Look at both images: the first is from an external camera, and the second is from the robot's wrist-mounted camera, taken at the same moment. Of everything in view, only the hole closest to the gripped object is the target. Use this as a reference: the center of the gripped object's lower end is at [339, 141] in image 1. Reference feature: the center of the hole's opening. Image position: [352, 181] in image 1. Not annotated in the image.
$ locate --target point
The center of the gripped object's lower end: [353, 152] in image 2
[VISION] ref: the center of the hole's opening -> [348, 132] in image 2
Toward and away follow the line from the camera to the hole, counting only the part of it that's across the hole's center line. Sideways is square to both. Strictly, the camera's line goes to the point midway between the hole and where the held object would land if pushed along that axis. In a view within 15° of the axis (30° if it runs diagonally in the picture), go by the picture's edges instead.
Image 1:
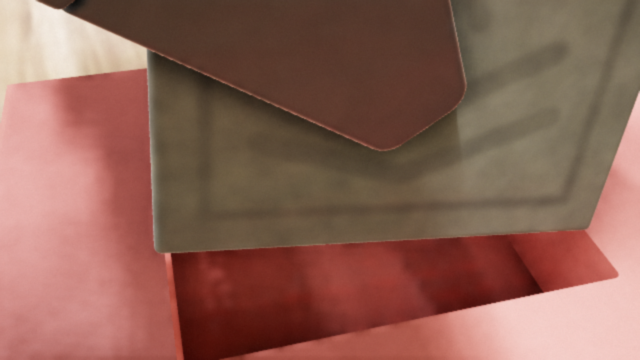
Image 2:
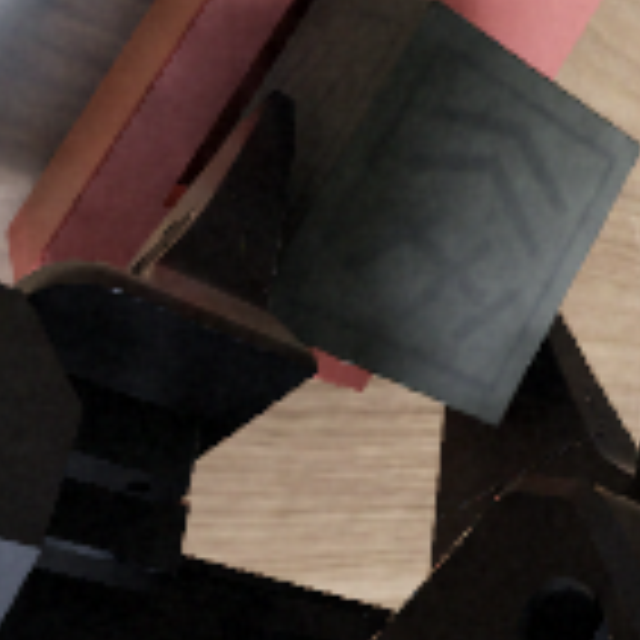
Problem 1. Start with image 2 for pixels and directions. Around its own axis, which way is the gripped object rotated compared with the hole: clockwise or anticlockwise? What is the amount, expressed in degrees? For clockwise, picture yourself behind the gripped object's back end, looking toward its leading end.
Clockwise, 2°

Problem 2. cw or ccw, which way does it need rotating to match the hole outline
ccw

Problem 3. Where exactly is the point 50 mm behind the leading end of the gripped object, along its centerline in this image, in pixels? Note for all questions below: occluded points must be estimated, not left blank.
[462, 219]

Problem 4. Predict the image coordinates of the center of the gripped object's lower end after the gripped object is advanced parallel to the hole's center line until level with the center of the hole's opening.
[340, 139]

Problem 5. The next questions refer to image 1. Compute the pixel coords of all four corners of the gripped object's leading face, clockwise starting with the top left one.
[150, 73], [445, 74], [590, 232], [154, 257]

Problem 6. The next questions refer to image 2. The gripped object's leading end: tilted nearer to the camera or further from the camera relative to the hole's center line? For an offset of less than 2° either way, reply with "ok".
Further

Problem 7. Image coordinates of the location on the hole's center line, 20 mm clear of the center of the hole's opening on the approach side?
[386, 167]

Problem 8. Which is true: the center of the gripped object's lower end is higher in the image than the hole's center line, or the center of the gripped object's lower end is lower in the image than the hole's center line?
Lower

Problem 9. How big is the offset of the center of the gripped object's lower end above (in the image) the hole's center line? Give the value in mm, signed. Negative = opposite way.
-2.3

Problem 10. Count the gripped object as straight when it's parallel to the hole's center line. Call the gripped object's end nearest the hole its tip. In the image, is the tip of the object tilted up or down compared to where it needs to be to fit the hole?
down

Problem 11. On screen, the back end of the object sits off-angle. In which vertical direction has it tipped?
Up

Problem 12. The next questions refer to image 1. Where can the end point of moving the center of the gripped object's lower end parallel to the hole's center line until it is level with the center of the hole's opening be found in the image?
[337, 180]
